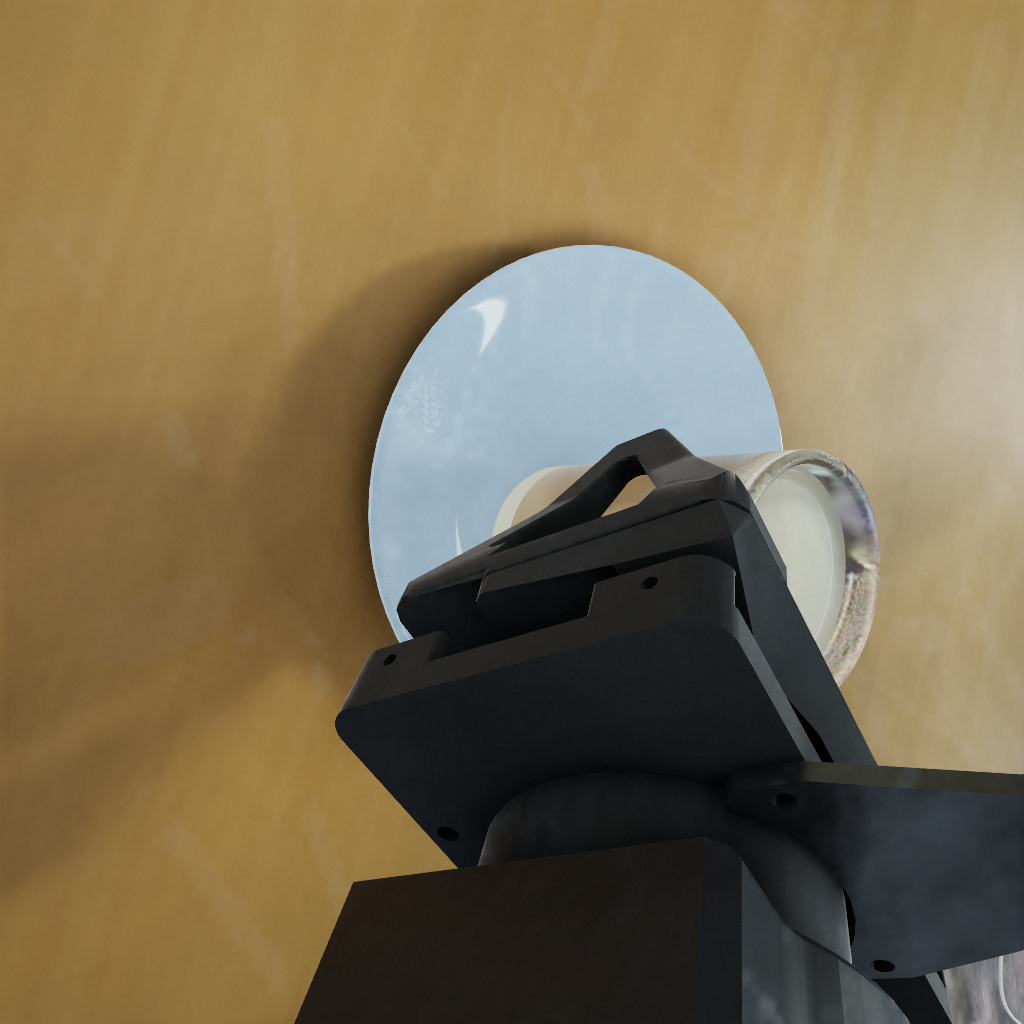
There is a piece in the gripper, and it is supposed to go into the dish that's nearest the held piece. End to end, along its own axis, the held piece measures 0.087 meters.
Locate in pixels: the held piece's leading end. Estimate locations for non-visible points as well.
x=553, y=546
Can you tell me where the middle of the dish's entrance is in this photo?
x=610, y=503
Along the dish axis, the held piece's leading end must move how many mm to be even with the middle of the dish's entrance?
2.5 mm
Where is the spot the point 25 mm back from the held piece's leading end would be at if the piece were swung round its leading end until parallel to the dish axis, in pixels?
x=603, y=558
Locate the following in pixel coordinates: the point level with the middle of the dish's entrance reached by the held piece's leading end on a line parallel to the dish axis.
x=548, y=545
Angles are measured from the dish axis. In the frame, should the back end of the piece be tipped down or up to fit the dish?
down
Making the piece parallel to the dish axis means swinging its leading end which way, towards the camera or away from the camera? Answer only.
away
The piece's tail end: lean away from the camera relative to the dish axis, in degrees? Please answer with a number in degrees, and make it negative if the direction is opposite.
5
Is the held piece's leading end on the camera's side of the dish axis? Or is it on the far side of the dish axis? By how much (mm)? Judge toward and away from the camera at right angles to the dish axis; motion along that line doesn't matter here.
19.8 mm to the camera's side
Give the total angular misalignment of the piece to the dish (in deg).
6
